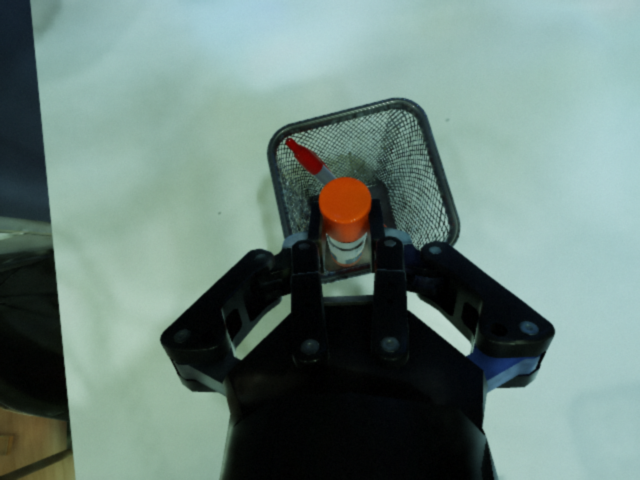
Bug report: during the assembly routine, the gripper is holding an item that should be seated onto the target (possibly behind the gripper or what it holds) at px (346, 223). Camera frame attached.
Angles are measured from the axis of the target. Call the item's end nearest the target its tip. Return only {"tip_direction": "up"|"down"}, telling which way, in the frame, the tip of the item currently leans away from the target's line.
{"tip_direction": "down"}
